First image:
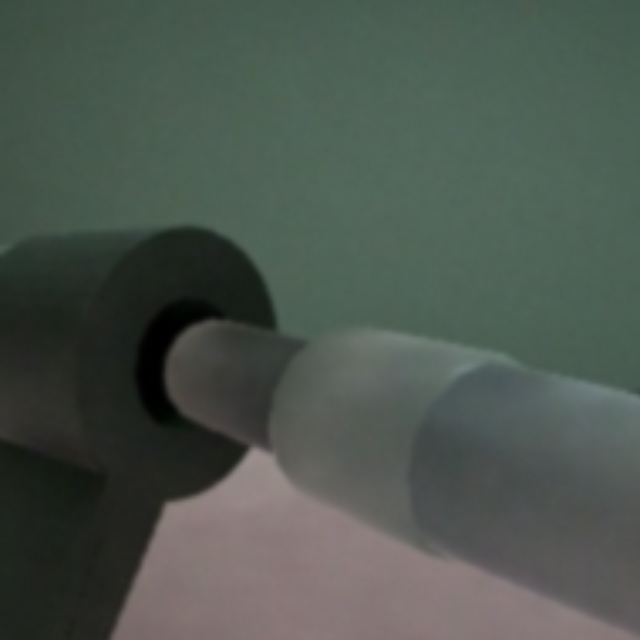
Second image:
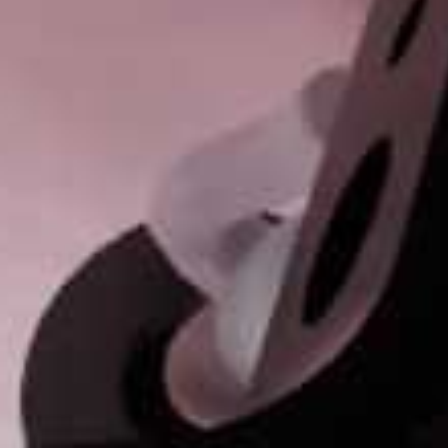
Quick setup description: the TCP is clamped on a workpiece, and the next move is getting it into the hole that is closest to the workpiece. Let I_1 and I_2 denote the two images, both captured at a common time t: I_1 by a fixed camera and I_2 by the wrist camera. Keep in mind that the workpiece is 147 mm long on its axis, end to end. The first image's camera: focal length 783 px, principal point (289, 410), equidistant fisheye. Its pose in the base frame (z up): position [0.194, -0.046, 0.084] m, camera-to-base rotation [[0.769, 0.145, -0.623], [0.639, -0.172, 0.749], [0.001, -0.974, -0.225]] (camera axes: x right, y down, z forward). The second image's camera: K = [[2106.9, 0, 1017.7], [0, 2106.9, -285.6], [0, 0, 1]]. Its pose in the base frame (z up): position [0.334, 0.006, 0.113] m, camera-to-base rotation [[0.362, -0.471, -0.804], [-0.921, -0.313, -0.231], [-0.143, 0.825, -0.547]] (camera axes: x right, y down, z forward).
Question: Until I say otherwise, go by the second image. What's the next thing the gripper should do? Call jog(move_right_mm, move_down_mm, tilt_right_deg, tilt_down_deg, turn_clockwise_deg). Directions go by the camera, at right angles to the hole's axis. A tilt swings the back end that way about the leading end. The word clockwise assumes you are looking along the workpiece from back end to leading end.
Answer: jog(-1.0, -0.3, -12, 1, 0)
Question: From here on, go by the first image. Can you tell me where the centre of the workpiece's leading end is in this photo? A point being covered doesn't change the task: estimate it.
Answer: (203, 368)
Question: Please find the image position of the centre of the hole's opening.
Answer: (189, 365)
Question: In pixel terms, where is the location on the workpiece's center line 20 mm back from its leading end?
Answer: (332, 411)
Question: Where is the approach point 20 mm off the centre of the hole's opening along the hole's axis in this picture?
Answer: (340, 389)
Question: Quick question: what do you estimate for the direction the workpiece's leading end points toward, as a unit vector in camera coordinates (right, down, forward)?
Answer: [-0.62, -0.22, 0.75]
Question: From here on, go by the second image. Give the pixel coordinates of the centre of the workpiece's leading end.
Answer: (224, 371)
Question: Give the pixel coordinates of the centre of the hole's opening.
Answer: (211, 374)
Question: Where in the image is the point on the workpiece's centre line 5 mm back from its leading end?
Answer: (240, 359)
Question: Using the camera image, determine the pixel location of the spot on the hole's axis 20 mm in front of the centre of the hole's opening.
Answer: (224, 319)
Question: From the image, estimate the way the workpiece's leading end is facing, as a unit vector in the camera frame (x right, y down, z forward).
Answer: [-0.55, 0.43, 0.72]
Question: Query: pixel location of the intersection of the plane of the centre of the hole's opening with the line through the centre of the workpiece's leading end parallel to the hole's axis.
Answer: (222, 379)
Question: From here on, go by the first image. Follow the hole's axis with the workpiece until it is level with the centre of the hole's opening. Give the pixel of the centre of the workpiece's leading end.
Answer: (182, 365)
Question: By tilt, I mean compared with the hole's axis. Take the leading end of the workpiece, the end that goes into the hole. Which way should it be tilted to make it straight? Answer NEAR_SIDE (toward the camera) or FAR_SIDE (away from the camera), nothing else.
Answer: NEAR_SIDE
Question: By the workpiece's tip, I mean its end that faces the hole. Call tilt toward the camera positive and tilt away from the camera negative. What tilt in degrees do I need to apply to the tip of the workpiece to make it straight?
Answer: +11°
